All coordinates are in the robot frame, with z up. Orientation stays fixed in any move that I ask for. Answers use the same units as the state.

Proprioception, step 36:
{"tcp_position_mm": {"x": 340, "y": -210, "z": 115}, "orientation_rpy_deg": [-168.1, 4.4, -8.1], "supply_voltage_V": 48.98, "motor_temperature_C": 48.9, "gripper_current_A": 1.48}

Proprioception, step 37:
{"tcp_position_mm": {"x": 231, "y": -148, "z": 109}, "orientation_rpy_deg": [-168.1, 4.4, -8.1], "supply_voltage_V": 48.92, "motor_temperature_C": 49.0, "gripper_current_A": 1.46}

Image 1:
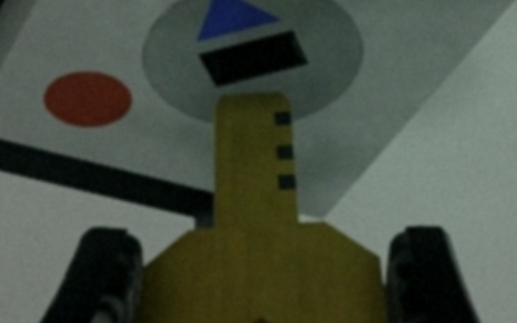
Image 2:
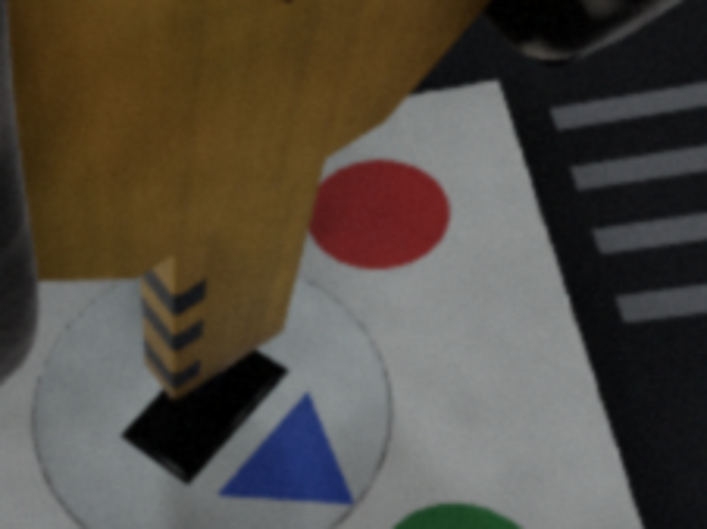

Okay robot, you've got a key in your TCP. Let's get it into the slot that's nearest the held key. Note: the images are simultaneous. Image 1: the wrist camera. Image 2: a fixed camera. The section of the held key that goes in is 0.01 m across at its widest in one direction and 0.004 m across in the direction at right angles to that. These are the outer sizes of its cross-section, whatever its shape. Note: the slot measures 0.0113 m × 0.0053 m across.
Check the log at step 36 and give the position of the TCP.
{"x": 340, "y": -210, "z": 115}
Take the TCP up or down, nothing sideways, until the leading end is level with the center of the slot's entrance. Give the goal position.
{"x": 231, "y": -148, "z": 102}
